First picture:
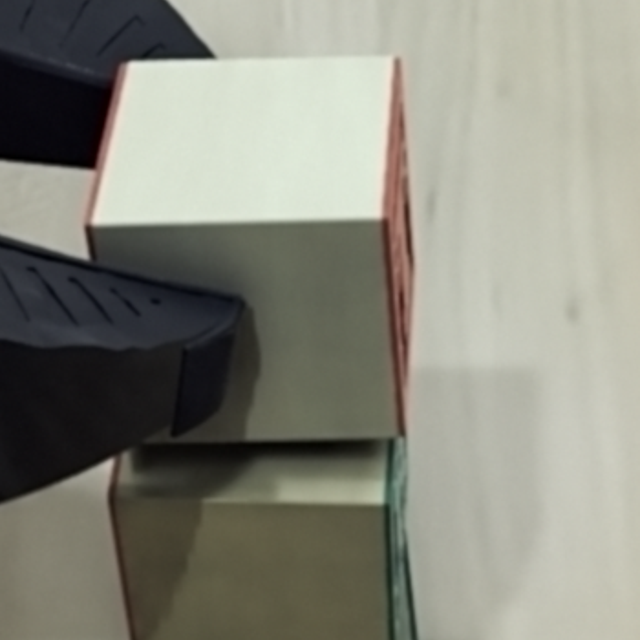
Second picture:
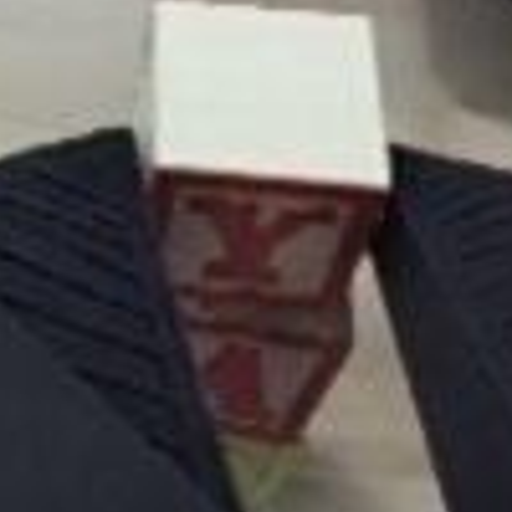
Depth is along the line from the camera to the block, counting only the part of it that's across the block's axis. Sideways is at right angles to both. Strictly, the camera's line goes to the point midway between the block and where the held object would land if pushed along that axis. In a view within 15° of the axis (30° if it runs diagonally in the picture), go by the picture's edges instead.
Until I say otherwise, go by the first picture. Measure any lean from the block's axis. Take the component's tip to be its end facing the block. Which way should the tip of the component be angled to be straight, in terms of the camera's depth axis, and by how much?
Away from the camera, 7°
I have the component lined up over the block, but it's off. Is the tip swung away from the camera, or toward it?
Toward the camera.
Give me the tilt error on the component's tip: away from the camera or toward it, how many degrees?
Toward the camera, 7°
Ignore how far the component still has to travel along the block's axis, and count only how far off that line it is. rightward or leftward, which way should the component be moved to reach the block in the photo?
leftward
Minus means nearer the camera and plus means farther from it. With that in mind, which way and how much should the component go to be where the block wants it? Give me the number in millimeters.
-3.8 mm
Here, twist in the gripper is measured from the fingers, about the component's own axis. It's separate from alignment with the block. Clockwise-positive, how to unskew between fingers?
-4°
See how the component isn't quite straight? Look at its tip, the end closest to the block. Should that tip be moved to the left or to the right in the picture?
Left
